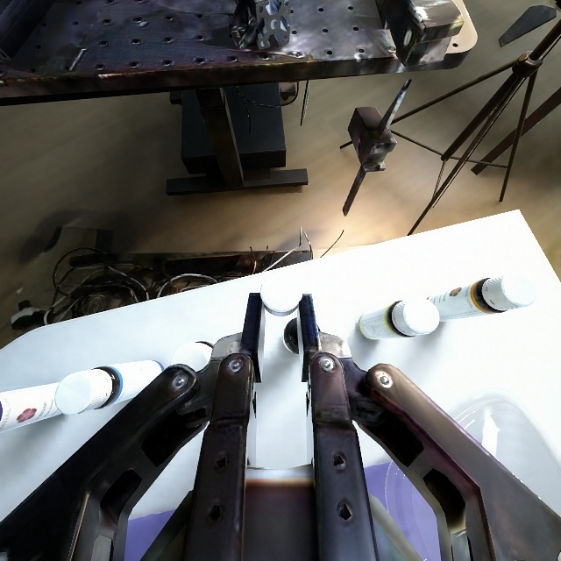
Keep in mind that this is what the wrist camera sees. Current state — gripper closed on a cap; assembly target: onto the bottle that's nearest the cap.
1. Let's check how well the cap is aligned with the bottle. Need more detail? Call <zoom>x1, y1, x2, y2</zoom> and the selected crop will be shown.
<zoom>180, 240, 330, 390</zoom>
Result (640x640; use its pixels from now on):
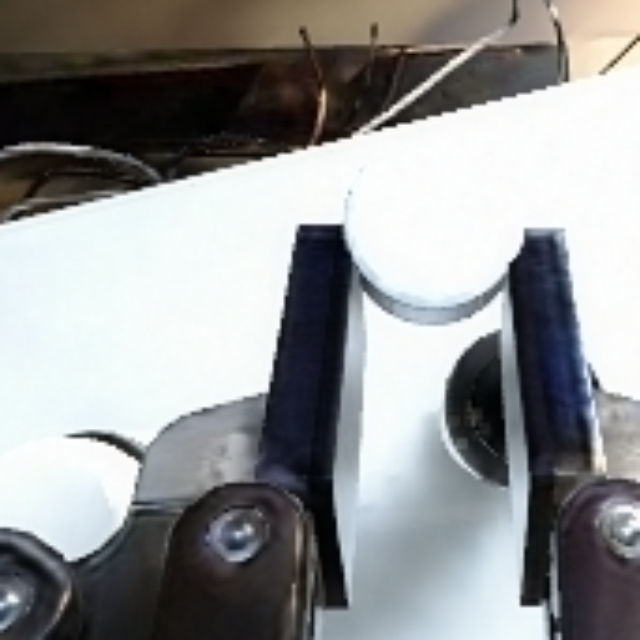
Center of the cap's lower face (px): (432, 242)
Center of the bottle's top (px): (530, 404)
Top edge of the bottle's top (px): (528, 344)
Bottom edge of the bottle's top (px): (531, 466)
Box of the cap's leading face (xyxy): [348, 161, 516, 326]
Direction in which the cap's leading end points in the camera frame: [-0.01, 0.26, 0.97]
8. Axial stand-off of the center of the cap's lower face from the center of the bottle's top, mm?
Hard to tell when looking along the axis: probably 7 to 22 mm. A side view would settle it.
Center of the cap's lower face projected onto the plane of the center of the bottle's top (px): (432, 263)
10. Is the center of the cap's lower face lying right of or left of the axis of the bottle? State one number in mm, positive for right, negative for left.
-13.4
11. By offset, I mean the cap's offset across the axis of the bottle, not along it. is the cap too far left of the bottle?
yes
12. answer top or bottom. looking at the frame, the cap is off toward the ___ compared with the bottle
top
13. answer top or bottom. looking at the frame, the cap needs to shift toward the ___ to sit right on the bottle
bottom
